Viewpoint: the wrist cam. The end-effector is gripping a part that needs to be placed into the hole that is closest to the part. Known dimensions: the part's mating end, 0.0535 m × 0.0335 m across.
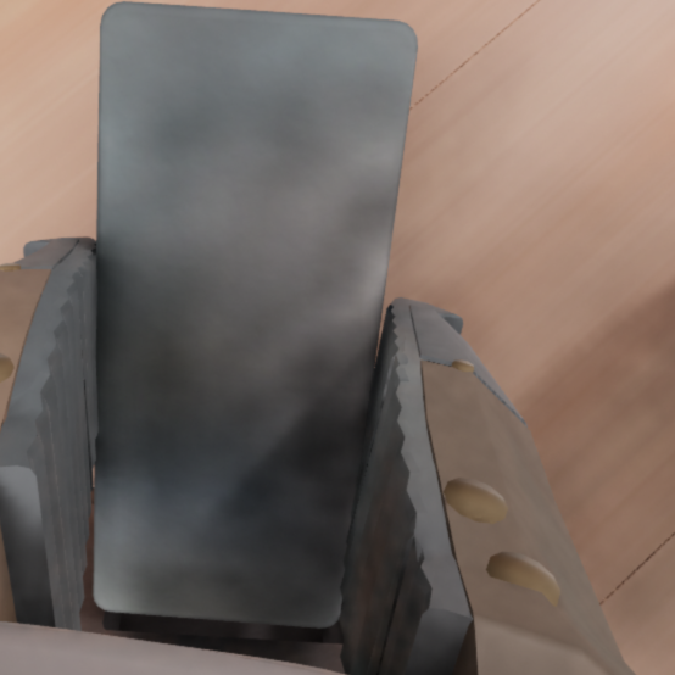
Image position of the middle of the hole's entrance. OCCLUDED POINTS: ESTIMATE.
(227, 580)
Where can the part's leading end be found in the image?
(218, 573)
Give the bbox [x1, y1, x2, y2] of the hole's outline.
[101, 525, 351, 644]
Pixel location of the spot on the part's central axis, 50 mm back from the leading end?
(233, 378)
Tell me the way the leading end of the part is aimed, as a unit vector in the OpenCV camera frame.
[-0.07, 0.95, 0.31]
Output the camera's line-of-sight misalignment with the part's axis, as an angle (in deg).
53 deg
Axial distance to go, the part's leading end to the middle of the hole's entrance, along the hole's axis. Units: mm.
2.2 mm
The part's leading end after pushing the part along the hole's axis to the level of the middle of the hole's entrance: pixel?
(217, 581)
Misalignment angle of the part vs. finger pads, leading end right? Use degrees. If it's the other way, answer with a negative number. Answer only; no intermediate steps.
+1
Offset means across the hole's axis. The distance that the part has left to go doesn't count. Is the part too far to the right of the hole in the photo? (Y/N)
N
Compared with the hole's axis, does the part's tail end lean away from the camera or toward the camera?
away
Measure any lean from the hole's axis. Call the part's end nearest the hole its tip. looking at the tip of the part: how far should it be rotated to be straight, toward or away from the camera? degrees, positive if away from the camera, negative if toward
+5°
